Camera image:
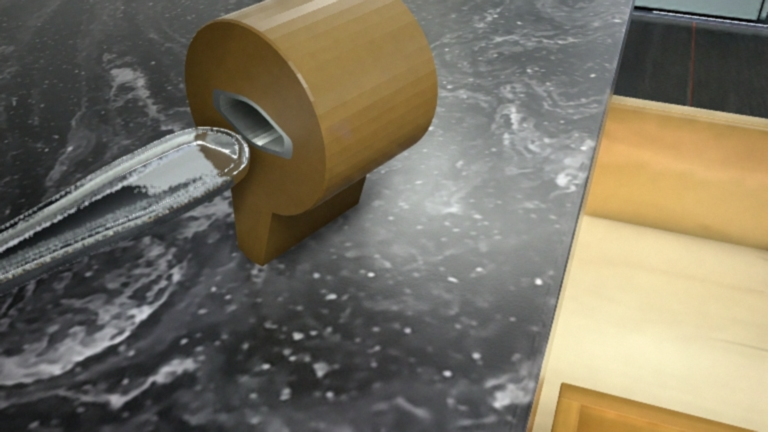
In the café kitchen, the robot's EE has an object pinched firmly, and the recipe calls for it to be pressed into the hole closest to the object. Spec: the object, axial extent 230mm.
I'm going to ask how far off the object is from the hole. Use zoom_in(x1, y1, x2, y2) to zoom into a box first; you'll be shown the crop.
zoom_in(0, 0, 370, 370)
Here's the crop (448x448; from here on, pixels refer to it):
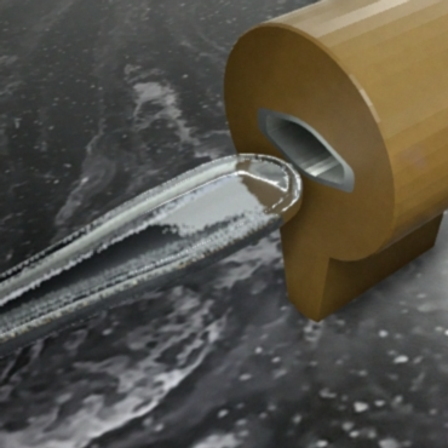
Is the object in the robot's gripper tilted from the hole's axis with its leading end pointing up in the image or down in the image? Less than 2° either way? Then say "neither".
neither
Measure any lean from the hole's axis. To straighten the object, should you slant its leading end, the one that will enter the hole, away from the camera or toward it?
away
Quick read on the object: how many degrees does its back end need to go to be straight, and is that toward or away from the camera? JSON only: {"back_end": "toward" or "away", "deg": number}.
{"back_end": "toward", "deg": 1.6}
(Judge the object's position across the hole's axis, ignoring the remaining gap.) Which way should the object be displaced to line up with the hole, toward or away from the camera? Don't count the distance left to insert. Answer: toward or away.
toward
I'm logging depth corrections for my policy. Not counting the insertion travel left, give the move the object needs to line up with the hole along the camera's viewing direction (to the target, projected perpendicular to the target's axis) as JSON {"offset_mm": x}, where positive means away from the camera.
{"offset_mm": -4.9}
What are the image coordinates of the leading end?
(291, 170)
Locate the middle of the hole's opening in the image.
(304, 149)
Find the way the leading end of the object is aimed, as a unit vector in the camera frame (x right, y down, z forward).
[0.67, -0.44, 0.60]
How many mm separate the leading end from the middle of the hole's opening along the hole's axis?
1.4 mm
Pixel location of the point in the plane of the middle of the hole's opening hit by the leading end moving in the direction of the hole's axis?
(297, 167)
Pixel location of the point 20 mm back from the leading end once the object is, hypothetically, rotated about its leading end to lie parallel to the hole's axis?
(204, 214)
